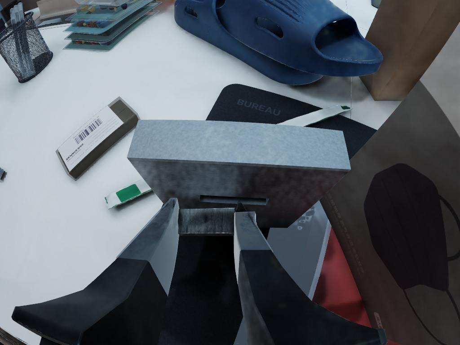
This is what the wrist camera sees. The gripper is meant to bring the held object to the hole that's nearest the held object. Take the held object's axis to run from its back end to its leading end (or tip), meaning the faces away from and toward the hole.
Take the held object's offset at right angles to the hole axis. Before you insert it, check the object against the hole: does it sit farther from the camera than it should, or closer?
Farther
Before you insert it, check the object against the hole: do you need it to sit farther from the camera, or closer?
Closer
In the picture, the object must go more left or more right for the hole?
More right
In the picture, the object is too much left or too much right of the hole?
Too much left
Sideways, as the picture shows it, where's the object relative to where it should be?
Too far left
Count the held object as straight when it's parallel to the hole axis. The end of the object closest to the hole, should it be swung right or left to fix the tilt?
It should be swung right.
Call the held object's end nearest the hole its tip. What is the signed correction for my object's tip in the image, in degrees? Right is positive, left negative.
2°
